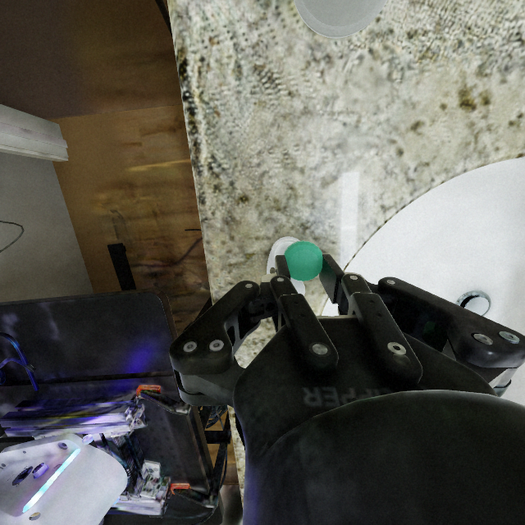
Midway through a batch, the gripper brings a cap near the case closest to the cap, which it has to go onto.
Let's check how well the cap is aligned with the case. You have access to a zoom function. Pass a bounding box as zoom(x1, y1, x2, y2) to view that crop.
zoom(240, 170, 360, 290)
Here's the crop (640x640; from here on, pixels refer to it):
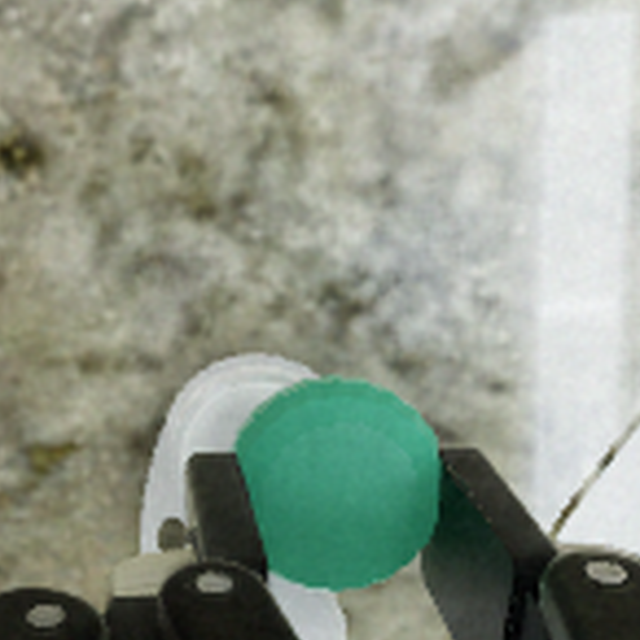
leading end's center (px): (330,479)
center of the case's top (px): (257,458)
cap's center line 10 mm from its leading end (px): (339,497)
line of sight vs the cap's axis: 17 degrees
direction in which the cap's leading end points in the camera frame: [0.05, -0.27, 0.96]
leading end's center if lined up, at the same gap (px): (261,472)
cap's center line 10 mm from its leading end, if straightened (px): (339,499)
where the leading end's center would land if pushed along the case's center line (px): (324,465)
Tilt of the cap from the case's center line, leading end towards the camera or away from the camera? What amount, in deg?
1 degree away
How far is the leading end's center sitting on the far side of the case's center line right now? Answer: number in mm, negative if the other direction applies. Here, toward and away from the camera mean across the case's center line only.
4.5
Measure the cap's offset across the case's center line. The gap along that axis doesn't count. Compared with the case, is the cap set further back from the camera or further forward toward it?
Further back
